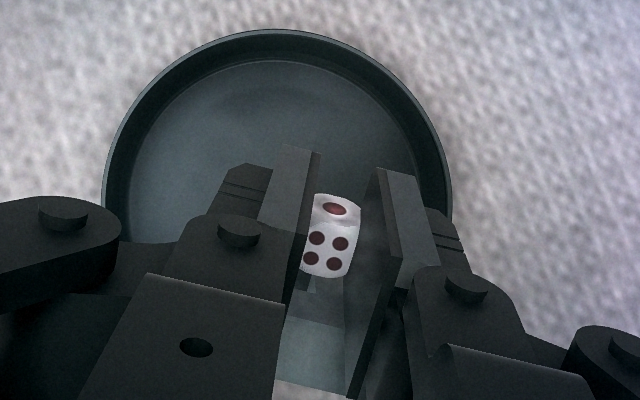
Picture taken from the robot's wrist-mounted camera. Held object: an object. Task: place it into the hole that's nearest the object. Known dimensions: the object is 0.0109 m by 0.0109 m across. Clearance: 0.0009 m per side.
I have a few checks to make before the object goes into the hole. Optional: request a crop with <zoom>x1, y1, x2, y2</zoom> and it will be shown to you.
<zoom>160, 140, 420, 400</zoom>
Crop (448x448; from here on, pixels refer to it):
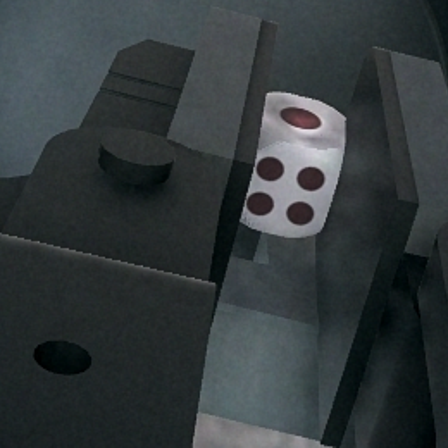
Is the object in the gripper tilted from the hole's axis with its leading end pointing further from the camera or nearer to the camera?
Further
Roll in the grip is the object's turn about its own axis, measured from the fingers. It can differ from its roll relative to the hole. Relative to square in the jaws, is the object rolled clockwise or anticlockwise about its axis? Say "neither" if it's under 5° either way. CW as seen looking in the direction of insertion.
neither
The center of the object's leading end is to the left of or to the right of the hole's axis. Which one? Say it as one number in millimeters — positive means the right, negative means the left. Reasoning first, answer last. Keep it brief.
Leading end at (274, 208), hole at (207, 228)
Gap along the axis ≈ 3.5 mm
Pushed straight in, it lands at (265, 238)
Its miss has a component of 58.3 px to the right
Scale that way ≈ 9.61 px/mm
Offset = 58.3 / 9.61 = 6.1 mm
Final answer: 6.1
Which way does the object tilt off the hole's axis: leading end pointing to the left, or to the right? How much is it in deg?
0°
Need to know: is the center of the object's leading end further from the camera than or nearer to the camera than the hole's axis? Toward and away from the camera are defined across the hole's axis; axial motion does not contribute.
Further
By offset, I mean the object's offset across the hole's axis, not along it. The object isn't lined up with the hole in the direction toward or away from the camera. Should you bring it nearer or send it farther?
Nearer
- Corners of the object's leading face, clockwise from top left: (227, 169), (325, 193), (324, 249), (218, 224)
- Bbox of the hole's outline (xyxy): [143, 195, 268, 265]
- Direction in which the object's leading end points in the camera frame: [-0.24, 0.86, 0.45]
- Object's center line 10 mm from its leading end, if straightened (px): (300, 118)
